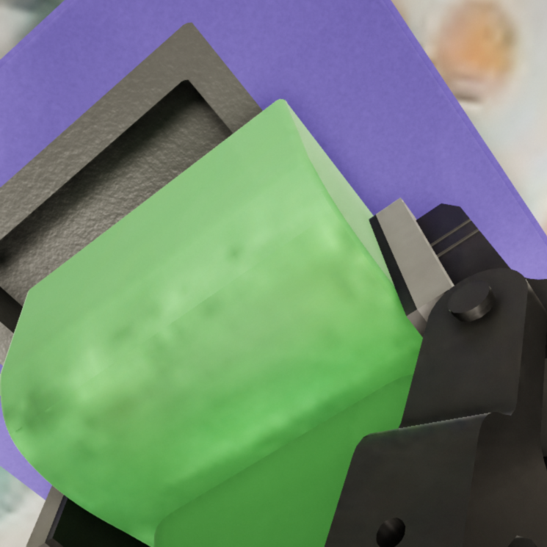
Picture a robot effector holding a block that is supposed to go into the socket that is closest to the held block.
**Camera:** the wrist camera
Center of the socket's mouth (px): [174, 292]
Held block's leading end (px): [249, 301]
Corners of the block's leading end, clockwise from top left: [25, 291], [282, 95], [445, 309], [226, 443]
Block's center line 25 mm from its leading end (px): [262, 388]
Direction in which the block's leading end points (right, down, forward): [-0.13, -0.56, 0.82]
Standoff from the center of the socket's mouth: 10 mm
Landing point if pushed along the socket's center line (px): [245, 282]
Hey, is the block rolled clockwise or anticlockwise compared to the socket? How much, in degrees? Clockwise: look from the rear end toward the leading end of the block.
1 degree clockwise
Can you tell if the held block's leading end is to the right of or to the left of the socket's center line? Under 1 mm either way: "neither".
Right
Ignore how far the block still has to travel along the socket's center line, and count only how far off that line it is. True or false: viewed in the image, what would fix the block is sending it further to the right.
False
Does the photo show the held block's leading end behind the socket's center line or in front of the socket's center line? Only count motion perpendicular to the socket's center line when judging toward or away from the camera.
In front
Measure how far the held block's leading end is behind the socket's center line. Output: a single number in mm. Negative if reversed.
-1
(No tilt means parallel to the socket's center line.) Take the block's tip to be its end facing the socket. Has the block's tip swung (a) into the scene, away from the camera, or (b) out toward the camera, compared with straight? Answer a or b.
b
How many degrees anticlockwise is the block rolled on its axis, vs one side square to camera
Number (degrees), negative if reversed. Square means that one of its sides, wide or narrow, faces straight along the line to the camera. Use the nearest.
31
